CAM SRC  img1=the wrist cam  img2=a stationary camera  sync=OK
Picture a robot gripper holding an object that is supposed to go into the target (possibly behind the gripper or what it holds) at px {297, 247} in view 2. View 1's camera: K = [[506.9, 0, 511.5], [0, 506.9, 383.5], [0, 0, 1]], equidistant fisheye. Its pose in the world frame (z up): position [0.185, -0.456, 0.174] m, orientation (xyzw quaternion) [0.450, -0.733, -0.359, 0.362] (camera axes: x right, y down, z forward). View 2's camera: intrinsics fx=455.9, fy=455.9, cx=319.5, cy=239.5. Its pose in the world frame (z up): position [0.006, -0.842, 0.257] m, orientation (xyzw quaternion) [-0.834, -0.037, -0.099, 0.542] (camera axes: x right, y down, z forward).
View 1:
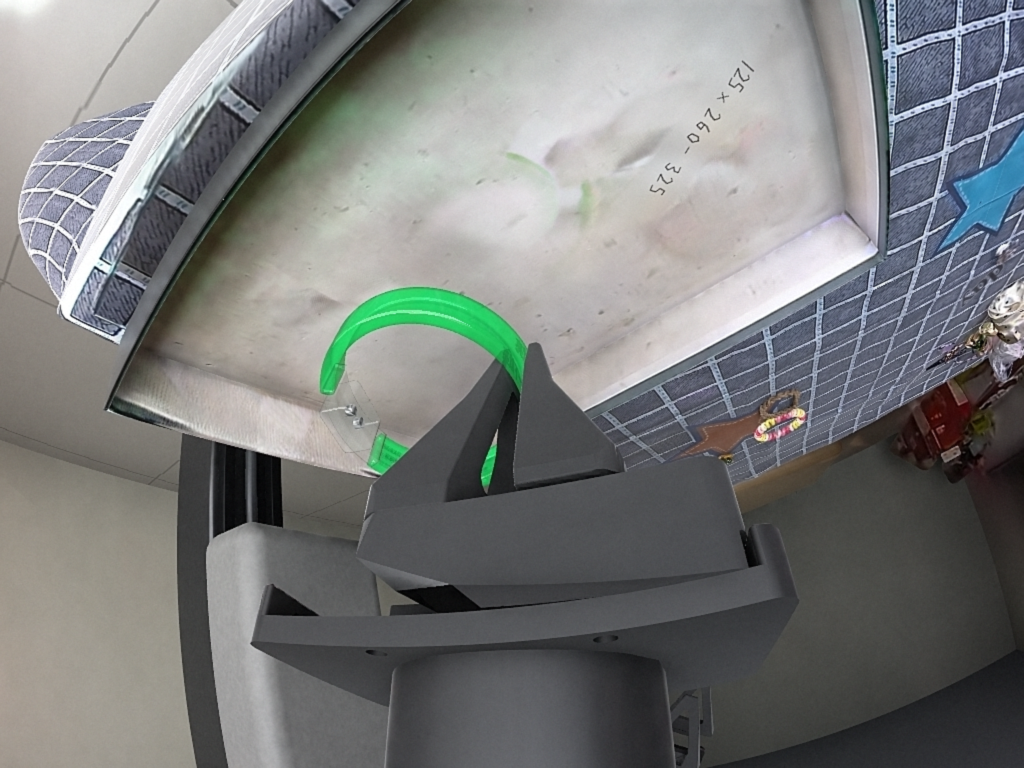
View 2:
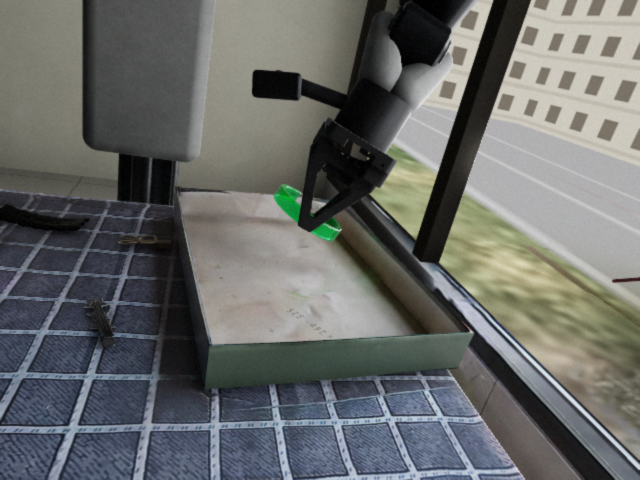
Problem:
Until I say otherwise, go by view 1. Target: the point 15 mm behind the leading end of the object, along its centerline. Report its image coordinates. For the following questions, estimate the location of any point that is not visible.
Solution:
[427, 415]
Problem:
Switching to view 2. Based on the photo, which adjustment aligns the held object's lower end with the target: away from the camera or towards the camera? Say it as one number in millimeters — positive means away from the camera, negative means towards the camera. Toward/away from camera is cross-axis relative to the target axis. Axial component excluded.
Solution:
-37.1
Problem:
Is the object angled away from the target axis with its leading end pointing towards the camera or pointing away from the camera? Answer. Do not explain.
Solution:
towards
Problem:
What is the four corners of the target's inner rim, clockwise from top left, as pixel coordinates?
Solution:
[176, 187], [337, 200], [470, 332], [212, 346]
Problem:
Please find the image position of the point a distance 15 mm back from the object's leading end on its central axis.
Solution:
[312, 206]
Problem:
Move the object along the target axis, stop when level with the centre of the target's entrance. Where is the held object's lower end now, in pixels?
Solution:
[300, 233]
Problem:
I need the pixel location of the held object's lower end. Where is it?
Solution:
[303, 218]
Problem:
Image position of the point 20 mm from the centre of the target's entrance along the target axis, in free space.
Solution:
[301, 229]
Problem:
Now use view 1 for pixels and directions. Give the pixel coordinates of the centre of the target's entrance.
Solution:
[524, 312]
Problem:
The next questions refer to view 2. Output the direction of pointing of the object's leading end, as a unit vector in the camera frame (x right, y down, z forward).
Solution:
[-0.60, 0.76, 0.23]
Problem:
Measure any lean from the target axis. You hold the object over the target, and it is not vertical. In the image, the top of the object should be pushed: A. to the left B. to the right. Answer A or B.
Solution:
A
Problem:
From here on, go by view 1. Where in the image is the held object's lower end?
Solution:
[434, 386]
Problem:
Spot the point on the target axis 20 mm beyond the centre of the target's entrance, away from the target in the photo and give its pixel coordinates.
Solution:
[538, 359]
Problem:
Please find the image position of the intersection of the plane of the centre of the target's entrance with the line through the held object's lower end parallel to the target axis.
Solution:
[427, 345]
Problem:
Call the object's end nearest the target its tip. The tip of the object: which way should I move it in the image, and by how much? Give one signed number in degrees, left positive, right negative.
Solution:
11°
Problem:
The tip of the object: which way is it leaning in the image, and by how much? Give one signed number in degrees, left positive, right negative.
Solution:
-11°
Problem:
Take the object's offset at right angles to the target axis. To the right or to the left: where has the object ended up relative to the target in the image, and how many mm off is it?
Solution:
To the left, 36.4 mm
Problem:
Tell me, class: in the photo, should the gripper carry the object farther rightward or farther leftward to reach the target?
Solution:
It should carry it farther rightward.
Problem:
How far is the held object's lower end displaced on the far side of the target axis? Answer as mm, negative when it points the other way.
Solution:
7.1
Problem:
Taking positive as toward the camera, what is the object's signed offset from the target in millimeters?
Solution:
-7.1 mm
